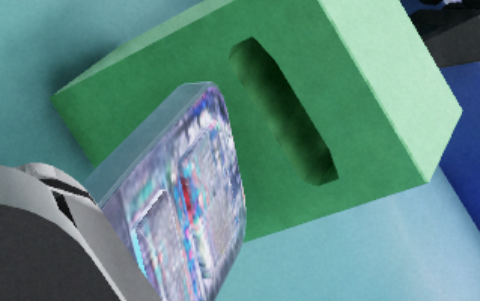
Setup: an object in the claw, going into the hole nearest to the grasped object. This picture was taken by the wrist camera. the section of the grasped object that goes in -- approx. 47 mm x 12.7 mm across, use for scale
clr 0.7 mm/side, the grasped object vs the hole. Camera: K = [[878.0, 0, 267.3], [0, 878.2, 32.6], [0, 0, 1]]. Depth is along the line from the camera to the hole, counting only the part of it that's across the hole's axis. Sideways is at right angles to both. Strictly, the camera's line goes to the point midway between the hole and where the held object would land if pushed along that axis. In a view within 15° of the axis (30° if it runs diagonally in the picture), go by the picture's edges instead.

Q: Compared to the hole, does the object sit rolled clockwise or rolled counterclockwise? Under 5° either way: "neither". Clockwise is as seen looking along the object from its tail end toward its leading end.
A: Clockwise
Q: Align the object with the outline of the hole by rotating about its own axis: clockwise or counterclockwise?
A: Counterclockwise
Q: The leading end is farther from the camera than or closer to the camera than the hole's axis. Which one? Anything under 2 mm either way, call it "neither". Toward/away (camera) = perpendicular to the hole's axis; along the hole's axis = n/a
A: Farther
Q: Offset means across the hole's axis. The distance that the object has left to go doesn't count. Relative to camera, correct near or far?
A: Near
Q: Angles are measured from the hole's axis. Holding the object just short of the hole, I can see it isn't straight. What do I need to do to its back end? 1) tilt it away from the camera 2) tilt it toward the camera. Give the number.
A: 1
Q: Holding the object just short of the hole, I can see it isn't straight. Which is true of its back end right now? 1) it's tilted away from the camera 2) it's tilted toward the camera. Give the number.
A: 2
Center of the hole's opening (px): (283, 113)
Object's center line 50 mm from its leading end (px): (153, 250)
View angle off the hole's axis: 37°
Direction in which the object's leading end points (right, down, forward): [0.24, -0.30, 0.92]
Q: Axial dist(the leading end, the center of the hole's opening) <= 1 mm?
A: No
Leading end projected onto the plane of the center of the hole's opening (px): (258, 110)
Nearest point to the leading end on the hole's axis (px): (247, 156)
